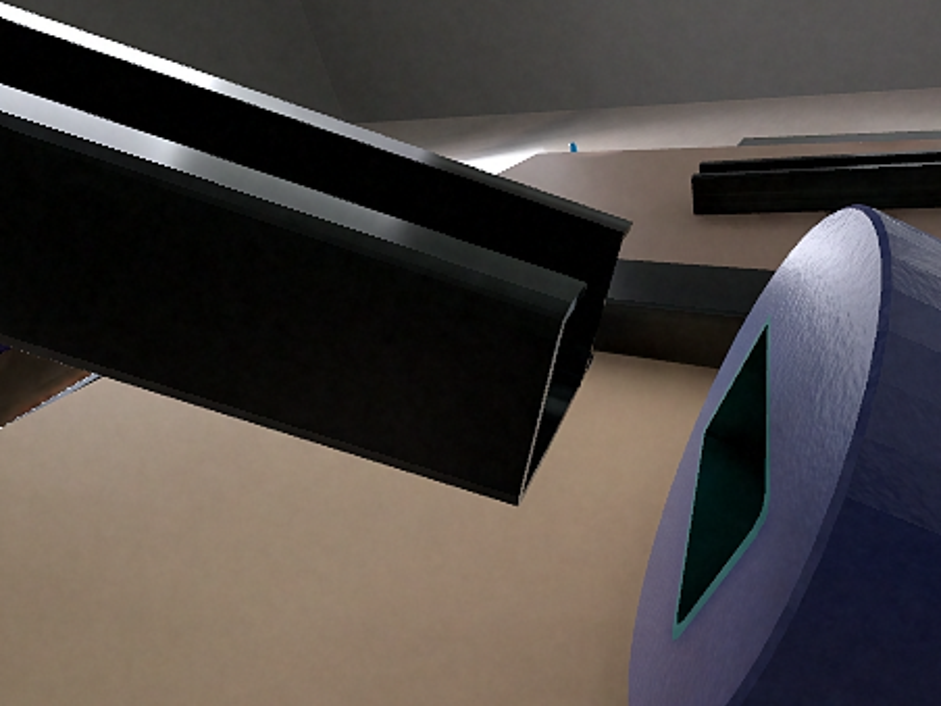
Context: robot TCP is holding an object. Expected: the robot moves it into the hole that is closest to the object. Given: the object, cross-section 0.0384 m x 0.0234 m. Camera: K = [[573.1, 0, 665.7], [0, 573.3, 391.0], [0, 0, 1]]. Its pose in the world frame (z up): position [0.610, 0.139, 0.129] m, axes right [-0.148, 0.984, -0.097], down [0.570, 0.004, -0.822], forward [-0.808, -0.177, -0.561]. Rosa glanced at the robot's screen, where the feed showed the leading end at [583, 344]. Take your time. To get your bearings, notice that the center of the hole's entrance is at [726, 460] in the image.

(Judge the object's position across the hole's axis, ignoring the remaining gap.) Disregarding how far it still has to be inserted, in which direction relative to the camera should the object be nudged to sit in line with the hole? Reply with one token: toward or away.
away

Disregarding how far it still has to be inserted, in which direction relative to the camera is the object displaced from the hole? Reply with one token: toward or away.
toward

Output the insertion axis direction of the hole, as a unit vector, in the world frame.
[0.00, 0.89, -0.45]

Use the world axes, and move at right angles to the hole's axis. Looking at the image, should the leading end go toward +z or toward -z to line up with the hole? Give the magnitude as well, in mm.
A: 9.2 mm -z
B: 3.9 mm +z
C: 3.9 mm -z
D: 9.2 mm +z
A

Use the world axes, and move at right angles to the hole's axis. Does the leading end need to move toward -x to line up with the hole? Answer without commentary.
Yes

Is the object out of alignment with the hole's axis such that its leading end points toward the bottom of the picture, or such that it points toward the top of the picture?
Up

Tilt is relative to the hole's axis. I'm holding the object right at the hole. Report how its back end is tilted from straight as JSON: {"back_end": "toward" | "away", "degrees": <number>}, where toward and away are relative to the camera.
{"back_end": "away", "degrees": 2}

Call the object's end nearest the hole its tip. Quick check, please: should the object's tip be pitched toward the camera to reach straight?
No

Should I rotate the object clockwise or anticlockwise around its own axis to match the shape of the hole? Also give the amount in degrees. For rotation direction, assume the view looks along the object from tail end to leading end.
Clockwise, 8 degrees

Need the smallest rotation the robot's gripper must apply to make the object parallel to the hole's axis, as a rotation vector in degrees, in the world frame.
[-4, 0, 0]
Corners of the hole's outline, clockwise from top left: [767, 322], [765, 512], [674, 632], [704, 432]
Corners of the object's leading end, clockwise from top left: [633, 220], [593, 361], [514, 516], [563, 313]
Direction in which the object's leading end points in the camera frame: [0.95, 0.31, 0.06]
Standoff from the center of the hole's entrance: 23.7 mm
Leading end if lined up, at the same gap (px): [566, 396]
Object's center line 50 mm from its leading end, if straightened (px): [174, 177]
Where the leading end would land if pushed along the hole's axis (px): [759, 416]
